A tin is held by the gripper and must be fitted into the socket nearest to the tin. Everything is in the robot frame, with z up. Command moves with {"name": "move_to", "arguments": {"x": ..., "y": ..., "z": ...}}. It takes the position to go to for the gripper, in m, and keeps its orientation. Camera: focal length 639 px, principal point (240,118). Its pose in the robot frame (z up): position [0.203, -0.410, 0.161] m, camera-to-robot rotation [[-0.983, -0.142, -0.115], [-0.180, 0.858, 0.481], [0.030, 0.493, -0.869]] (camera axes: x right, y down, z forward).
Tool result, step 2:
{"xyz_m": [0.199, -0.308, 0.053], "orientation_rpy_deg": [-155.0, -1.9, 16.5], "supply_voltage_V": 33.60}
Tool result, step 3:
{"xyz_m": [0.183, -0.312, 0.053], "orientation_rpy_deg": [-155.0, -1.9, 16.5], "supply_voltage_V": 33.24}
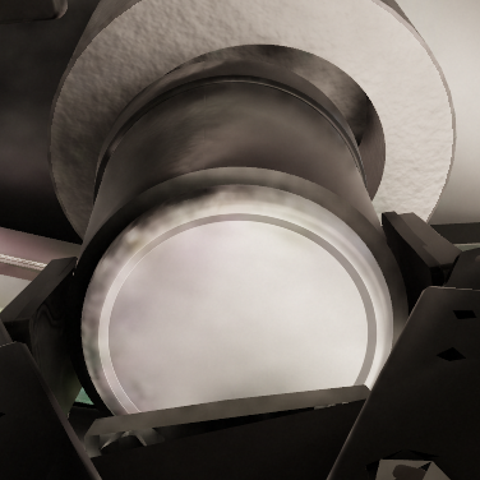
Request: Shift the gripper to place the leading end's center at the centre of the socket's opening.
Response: {"name": "move_to", "arguments": {"x": 0.176, "y": -0.314, "z": 0.044}}
